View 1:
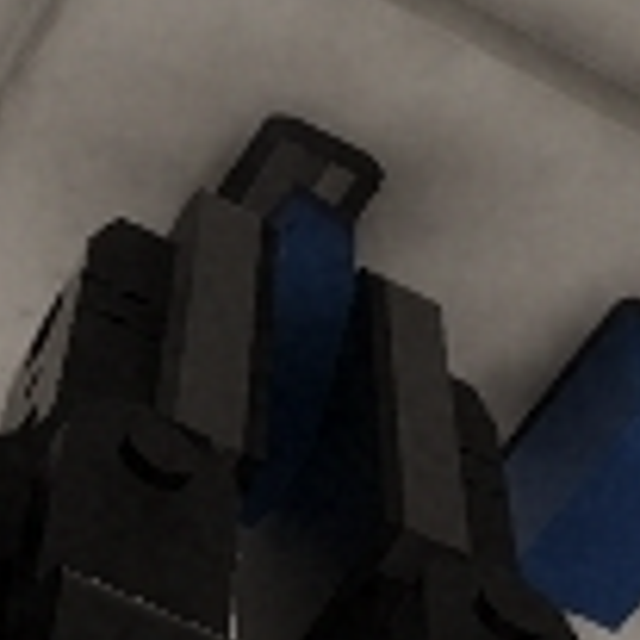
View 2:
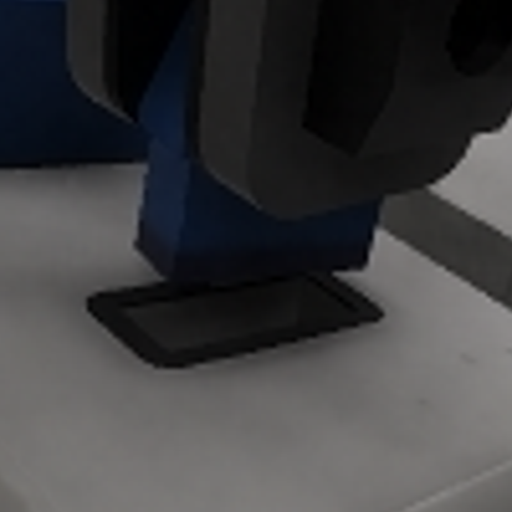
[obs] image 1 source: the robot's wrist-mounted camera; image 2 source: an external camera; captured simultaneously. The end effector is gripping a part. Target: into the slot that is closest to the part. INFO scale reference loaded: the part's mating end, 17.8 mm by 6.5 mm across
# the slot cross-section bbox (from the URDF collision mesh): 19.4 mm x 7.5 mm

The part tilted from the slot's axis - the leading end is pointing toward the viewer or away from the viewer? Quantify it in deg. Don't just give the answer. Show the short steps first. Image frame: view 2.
If it were straight, the part would be seen about 65° from end-on
It's seen about 66° from end-on
Its rear end leans 66 - 65 = 1° away from the viewer, so its leading end points toward the viewer
Answer: 1 degree toward

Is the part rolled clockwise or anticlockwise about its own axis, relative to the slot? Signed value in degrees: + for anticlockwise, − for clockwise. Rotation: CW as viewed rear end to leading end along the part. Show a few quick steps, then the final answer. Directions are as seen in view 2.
Across its leading end, its midline runs from [151, 265] to [345, 252]
Matched to the slot, that would run from [159, 272] to [337, 246]
So it's rolled about 8° clockwise
Answer: -8

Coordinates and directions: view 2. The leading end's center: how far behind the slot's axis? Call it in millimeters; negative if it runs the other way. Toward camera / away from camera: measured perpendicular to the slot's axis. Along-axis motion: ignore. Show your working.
View 2: leading end at [256, 258], slot at [245, 307]
View 1: leading end at [264, 269], slot at [266, 237]
Let g be the gap along the axis, d the offset away from view 2's camera, and s the offset to the right in view 2
s ≈ 0.0 mm
In view 2 it looks 4.0 mm out along the axis: 0.89 g + 0.46 d = 4.0
In view 1 it looks 2.7 mm out along the axis: 0.54 g + 0.75 d + 0.37 s = 2.7
Solving: g = 4.2 mm, d = 0.6 mm
Answer: 0.6
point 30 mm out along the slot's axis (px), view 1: [235, 449]
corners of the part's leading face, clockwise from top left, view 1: [297, 180], [358, 221], [233, 353], [174, 315]
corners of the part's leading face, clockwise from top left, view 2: [133, 246], [326, 237], [366, 269], [169, 284]
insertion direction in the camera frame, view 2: [-0.27, 0.89, 0.37]
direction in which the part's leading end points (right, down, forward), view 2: [-0.26, 0.90, 0.36]
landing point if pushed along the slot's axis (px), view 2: [245, 304]
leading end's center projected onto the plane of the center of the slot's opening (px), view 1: [268, 242]

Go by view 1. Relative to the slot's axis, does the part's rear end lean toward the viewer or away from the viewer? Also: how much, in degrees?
1 degree away
